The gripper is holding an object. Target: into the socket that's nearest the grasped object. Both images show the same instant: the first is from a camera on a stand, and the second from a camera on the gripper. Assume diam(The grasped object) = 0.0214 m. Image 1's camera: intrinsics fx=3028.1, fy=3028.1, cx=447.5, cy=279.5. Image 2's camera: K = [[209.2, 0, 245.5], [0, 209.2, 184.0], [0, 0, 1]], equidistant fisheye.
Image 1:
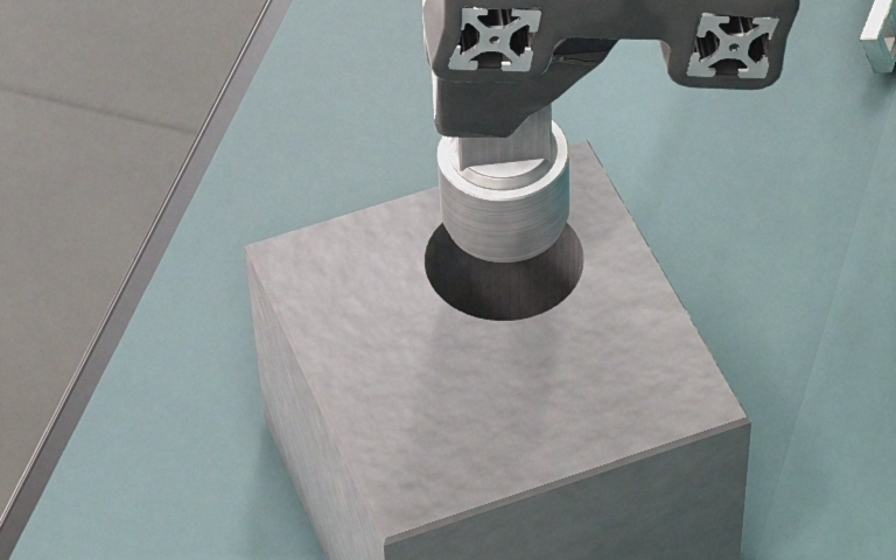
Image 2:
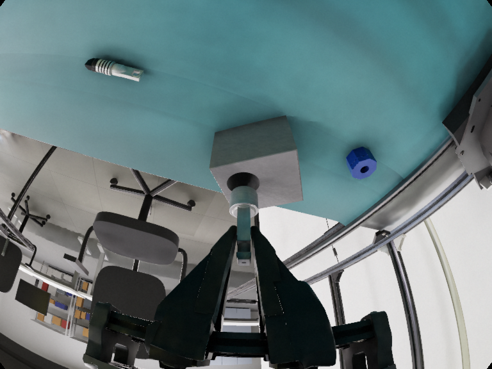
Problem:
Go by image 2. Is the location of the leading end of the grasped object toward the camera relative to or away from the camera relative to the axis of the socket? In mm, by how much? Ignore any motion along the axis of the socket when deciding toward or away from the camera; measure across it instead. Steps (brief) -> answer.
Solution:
Image 2: leading end at x=243, y=193, socket at x=243, y=183
Image 1: leading end at x=505, y=219, socket at x=504, y=259
Let g be the gap along the axis, d the offset away from image 2's camera, and s the offset to the right in image 2
s ≈ 0.3 mm
In image 2 it looks 7.7 mm out along the axis: 0.75 g + 0.66 d = 7.7
In image 1 it looks 0.4 mm across the axis (right is positive): -0.99 d + 0.1 s = 0.4
Solving: g = 10.6 mm, d = -0.4 mm
Answer: 0.4 mm toward
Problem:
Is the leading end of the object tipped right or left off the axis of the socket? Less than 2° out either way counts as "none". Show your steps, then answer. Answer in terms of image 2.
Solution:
Leading end at x=243, y=193
50 mm back along its center line: x=243, y=254
If it were straight, that would be at x=245, y=253
The difference has a component of 1.1 px left
At about 1.55 px/mm, that's 1.1 / 1.55 = 0.7 mm
Its back end leans asin(0.7 / 50) = 1° that way, so its leading end points right
Answer: none
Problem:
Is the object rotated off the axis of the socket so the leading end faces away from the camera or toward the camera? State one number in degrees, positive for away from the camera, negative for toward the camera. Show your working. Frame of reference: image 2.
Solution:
If it were straight, the object would be seen about 51° from end-on
It's seen about 52° from end-on
Its back end leans 52 - 51 = 1° away from the camera, so its leading end points toward the camera
Answer: -1
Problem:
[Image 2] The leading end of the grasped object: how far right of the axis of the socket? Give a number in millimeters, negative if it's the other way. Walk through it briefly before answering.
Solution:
Leading end at x=243, y=193, socket at x=243, y=183
Gap along the axis ≈ 10.5 mm
Pushed straight in, it lands at x=243, y=183
Its miss has a component of 0.4 px right
Scale that way ≈ 1.23 px/mm
Offset = 0.4 / 1.23 = 0.3 mm
Answer: 0.3
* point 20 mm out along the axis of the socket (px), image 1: x=502, y=180
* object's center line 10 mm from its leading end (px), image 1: x=504, y=178
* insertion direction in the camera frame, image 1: [0.02, 0.64, 0.77]
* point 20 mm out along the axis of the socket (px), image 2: x=243, y=203
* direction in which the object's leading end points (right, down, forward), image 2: [-0.01, -0.76, 0.65]
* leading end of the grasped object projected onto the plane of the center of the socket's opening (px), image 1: x=506, y=260
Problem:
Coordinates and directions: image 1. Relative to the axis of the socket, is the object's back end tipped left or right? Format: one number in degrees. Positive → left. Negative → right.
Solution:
1
